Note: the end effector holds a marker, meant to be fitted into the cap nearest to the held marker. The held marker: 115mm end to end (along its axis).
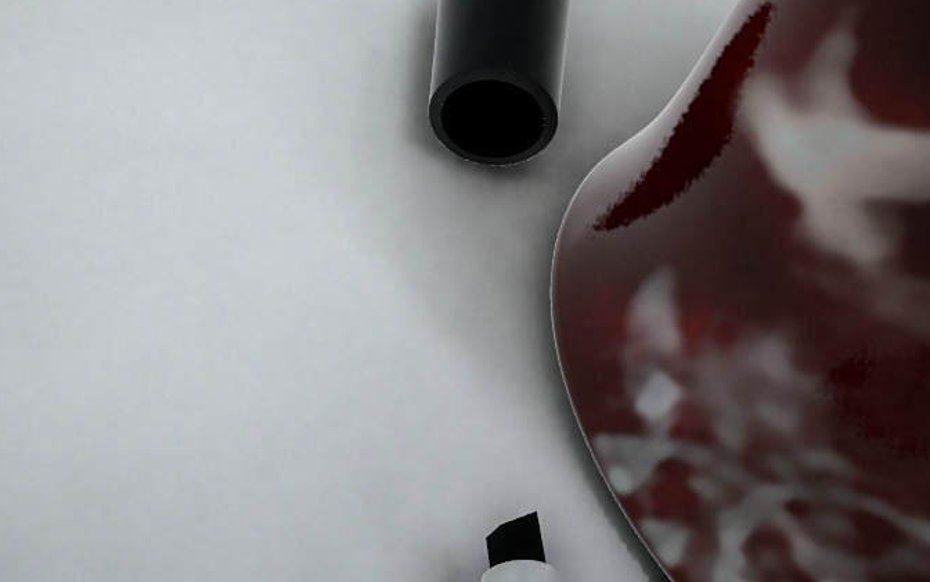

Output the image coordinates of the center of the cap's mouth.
(491, 119)
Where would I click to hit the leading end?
(514, 514)
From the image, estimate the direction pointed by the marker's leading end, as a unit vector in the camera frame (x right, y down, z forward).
[-0.01, -0.69, 0.73]
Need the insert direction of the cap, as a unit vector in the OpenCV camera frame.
[0.20, -0.67, 0.72]
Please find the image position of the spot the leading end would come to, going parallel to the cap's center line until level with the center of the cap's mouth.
(540, 114)
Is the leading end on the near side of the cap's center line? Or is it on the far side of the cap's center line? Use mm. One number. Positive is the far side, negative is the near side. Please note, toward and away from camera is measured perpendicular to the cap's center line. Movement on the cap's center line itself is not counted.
-1.4
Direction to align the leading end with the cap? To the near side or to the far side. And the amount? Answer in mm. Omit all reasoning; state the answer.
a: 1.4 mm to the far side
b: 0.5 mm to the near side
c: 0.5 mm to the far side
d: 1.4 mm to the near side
a
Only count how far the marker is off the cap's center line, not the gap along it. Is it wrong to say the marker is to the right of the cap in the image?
No
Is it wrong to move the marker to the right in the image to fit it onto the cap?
Yes
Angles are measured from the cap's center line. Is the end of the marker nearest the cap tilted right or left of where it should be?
left
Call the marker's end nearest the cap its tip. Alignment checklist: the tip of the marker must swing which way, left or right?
right
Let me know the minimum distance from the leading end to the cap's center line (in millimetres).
6.1 mm
